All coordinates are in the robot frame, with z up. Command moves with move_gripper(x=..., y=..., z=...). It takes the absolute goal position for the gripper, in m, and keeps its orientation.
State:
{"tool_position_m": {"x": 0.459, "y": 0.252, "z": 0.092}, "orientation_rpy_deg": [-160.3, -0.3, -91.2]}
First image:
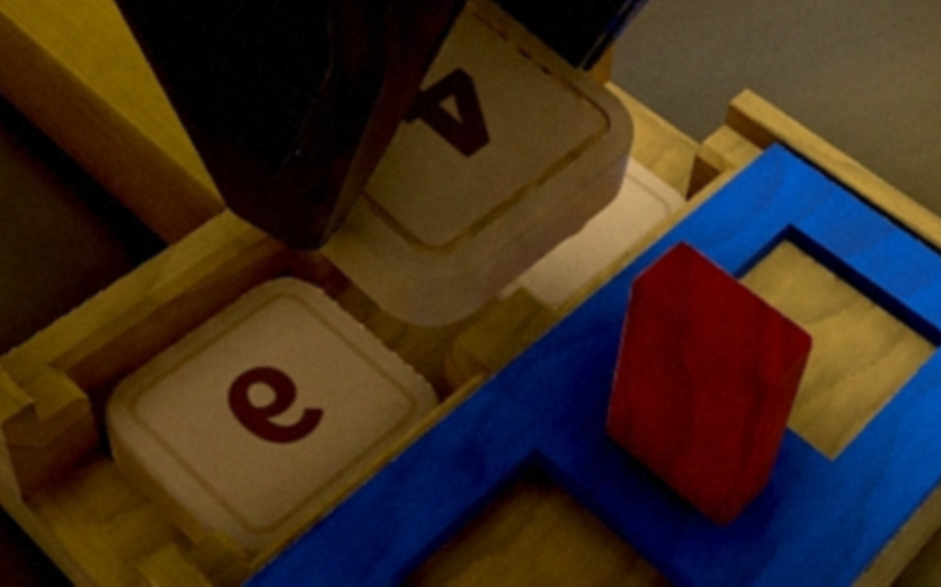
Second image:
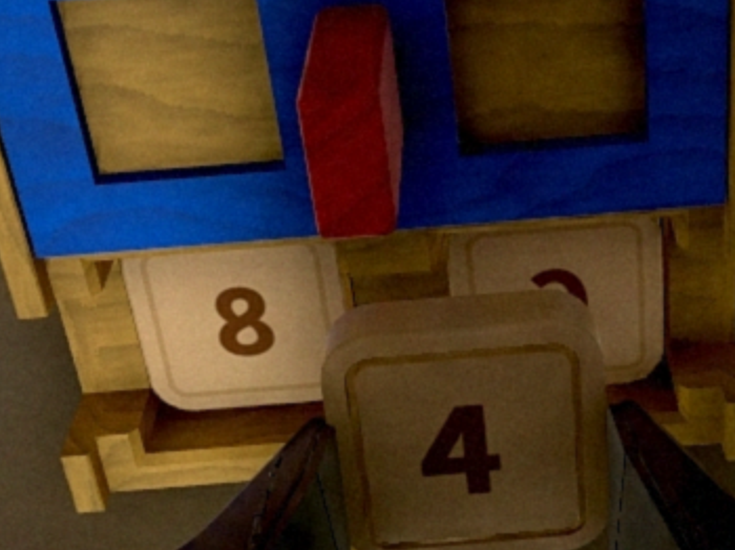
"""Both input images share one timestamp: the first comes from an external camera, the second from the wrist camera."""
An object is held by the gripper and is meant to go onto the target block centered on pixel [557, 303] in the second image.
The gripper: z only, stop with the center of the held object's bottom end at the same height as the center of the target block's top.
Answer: move_gripper(x=0.459, y=0.252, z=0.053)
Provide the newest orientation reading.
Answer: [-160.3, -0.3, -91.2]
